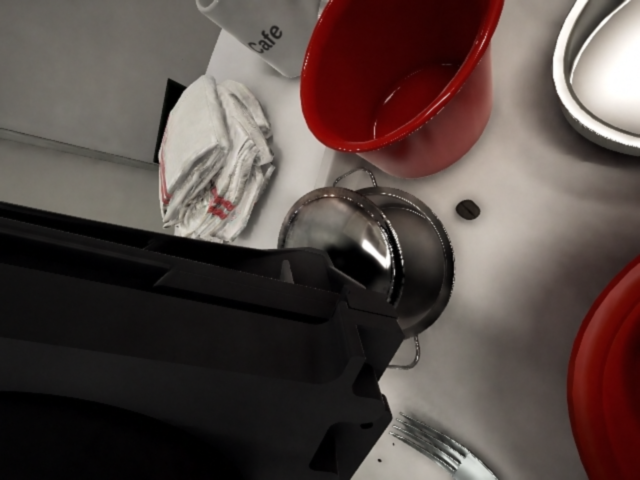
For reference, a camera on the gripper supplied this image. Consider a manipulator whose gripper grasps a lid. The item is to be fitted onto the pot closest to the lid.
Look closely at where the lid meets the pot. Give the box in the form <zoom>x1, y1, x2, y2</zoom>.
<zoom>180, 140, 510, 470</zoom>
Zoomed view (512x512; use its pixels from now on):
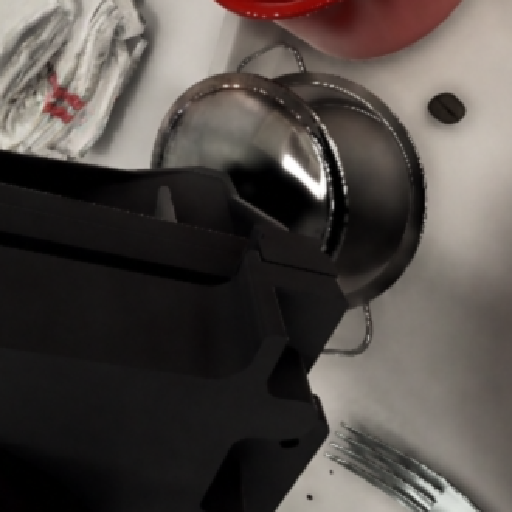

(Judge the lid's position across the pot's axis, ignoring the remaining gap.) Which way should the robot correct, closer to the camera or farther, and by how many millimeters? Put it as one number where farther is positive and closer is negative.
-19.1 mm

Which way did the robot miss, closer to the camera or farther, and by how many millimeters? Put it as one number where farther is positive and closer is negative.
+19.1 mm

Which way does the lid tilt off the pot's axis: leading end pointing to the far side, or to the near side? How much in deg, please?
0°

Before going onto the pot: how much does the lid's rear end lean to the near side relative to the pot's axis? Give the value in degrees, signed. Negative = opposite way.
0

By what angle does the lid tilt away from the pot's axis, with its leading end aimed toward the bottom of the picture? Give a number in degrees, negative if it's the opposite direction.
-7

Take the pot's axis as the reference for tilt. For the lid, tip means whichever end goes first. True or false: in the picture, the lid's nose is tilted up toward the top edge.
True
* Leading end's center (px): (231, 190)
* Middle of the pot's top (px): (290, 190)
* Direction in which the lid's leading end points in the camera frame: [0.60, -0.10, 0.79]
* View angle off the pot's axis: 27°
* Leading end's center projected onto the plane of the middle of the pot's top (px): (251, 188)
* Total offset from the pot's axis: 19.3 mm
